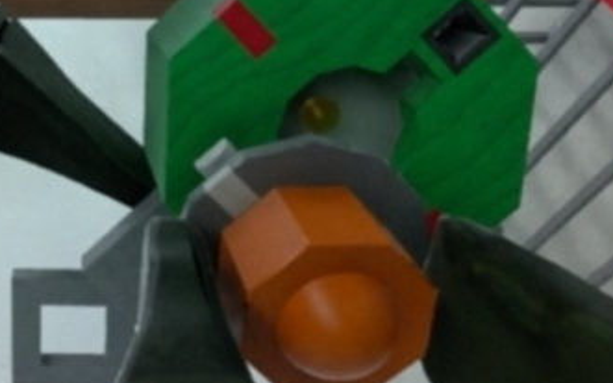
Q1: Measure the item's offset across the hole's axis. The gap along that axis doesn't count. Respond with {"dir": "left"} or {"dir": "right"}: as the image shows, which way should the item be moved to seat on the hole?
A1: {"dir": "right"}
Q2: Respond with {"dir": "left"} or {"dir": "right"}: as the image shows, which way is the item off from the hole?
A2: {"dir": "left"}
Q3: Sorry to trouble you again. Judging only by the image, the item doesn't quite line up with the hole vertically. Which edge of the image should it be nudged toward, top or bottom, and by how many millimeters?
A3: Top, 12.1 mm
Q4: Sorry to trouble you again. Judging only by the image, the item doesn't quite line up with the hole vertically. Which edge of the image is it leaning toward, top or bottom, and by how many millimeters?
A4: Bottom, 12.1 mm
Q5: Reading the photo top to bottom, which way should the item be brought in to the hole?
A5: Toward the top
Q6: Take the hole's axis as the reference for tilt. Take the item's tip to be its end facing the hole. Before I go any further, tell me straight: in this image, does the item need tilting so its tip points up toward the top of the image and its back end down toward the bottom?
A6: No
